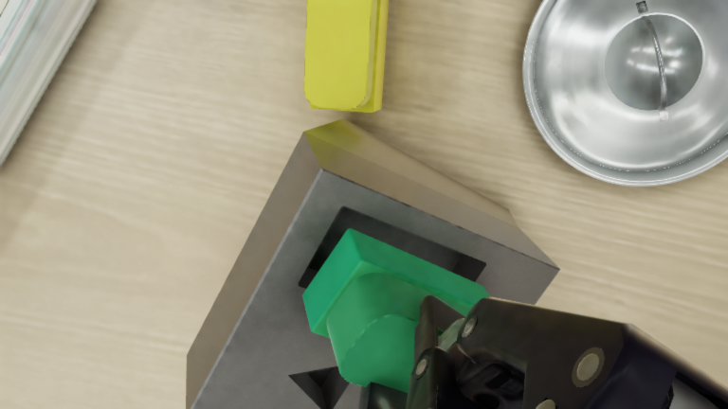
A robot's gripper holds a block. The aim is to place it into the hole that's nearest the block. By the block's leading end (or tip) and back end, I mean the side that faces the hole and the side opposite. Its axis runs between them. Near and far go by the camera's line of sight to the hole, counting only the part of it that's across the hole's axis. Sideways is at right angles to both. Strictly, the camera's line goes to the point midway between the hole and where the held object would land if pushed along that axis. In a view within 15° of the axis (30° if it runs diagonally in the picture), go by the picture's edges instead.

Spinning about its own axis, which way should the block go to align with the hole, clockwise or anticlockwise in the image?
It should go anticlockwise.
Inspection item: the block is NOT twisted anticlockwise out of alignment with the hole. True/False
True
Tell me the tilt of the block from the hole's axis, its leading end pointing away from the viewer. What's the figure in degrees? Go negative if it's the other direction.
-3.2
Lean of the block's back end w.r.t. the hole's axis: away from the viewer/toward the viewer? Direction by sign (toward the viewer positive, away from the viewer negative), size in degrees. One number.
-3.2
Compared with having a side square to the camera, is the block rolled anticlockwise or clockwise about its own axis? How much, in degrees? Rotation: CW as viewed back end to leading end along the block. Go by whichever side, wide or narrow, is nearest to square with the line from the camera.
35.5° anticlockwise
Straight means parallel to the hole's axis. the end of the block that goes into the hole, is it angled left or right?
right
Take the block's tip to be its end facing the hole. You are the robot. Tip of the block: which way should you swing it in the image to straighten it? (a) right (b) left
b
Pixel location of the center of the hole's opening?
(396, 274)
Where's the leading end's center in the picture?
(396, 291)
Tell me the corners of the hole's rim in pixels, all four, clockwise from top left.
(342, 205), (487, 263), (441, 332), (296, 285)
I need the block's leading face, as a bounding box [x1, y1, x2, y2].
[300, 227, 484, 344]
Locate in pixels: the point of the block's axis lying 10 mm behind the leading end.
(405, 308)
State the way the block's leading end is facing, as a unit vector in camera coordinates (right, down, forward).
[-0.24, -0.50, 0.83]
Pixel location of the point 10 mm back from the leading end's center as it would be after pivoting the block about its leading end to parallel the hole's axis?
(405, 307)
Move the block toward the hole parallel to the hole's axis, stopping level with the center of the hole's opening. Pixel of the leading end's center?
(389, 276)
